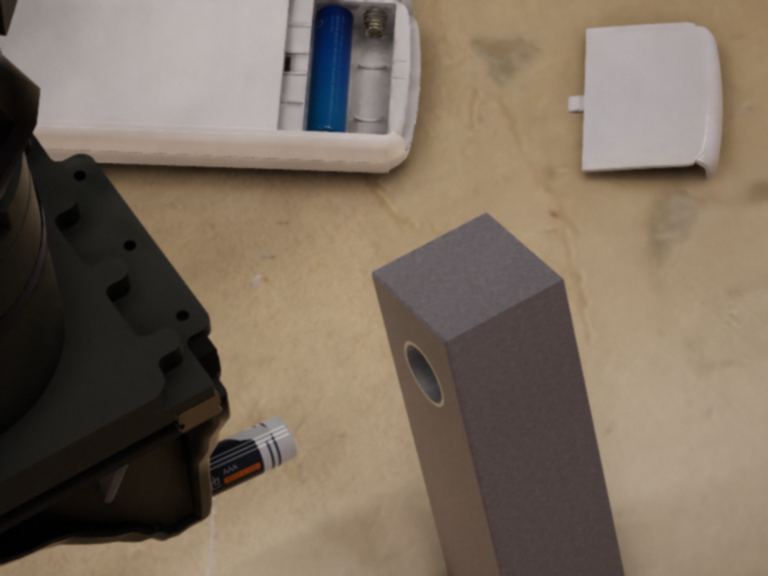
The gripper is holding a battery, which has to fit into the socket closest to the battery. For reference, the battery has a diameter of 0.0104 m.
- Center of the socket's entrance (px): (423, 374)
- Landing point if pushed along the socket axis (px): (411, 370)
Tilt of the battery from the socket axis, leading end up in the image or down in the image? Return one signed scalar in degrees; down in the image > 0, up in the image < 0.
3
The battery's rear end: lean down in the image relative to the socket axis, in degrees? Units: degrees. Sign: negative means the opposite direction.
-3
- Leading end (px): (286, 436)
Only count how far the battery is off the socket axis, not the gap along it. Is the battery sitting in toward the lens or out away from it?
out
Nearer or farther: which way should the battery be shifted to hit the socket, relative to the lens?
Nearer
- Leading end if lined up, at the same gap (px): (298, 441)
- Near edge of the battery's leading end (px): (293, 433)
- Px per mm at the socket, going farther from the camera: 1.3
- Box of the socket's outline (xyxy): [406, 344, 441, 403]
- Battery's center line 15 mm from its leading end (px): (227, 464)
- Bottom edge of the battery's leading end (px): (296, 458)
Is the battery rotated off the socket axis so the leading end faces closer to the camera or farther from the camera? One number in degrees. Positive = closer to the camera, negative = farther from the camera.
-4
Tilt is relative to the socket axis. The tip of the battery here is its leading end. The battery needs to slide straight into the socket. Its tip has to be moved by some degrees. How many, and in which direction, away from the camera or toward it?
4 degrees, toward the camera.
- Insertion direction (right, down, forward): [0.85, -0.44, 0.29]
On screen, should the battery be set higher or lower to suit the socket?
lower
